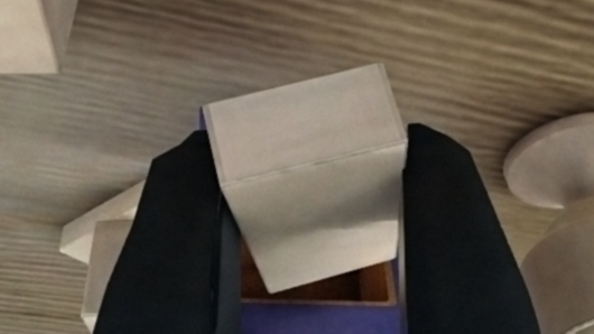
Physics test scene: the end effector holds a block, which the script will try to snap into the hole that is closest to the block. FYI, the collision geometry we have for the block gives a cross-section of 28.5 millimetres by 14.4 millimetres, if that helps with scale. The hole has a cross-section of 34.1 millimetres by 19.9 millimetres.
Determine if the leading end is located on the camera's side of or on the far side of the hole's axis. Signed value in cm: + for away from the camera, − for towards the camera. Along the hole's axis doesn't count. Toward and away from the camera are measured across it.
-0.18

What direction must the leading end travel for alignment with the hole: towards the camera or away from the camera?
Away

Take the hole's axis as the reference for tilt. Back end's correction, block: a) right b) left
a

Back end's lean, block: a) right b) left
b

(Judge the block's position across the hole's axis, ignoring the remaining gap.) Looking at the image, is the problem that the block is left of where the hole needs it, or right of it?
It's right of it.

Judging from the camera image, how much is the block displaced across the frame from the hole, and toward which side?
1.7 mm toward the right

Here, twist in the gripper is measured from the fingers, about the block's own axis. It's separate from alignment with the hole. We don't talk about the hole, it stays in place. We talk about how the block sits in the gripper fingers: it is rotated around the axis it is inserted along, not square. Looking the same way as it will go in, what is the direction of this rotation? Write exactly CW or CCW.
CCW

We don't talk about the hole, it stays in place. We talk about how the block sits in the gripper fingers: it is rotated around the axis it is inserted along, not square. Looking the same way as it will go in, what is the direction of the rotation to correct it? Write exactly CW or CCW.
CW

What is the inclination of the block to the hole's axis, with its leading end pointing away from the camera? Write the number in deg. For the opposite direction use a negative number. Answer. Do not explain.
16

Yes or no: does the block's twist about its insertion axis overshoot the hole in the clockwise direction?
No

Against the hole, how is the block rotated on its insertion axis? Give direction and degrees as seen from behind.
Anticlockwise 12°

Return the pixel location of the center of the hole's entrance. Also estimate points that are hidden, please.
(311, 259)

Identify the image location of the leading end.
(323, 245)

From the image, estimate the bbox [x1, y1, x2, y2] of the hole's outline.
[236, 219, 389, 302]

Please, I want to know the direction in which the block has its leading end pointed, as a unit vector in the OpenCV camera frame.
[0.09, 0.48, 0.87]

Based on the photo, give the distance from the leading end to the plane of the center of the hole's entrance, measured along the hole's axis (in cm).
1.02 cm

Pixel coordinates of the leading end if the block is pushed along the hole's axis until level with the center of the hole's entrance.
(315, 268)

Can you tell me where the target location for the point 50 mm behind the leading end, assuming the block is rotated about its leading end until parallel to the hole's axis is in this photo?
(373, 95)
